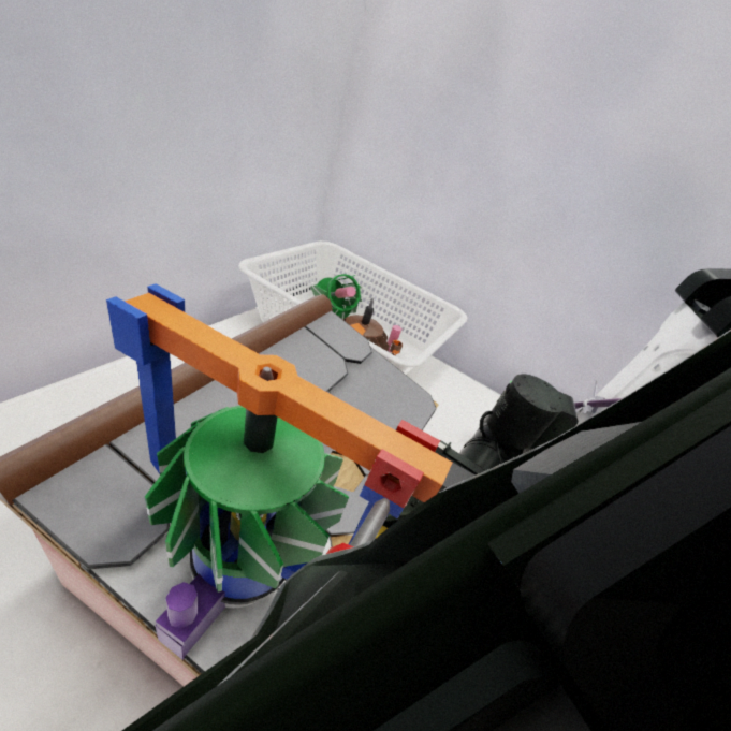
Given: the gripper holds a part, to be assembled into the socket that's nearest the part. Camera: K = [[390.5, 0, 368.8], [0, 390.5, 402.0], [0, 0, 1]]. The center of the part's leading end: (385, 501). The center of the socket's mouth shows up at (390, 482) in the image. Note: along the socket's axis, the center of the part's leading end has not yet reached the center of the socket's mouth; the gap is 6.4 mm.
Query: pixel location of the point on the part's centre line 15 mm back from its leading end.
(370, 527)
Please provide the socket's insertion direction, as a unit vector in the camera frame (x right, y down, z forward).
[0.43, -0.50, 0.75]
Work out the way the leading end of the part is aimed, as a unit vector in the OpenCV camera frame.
[0.36, -0.36, 0.86]
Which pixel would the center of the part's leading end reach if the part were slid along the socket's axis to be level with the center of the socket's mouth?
(392, 490)
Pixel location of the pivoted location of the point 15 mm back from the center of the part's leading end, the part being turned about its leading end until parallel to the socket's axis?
(367, 532)
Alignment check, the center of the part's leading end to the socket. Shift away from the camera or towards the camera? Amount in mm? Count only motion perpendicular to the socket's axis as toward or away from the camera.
3.0 mm towards
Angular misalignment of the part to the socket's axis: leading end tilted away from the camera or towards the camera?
Away
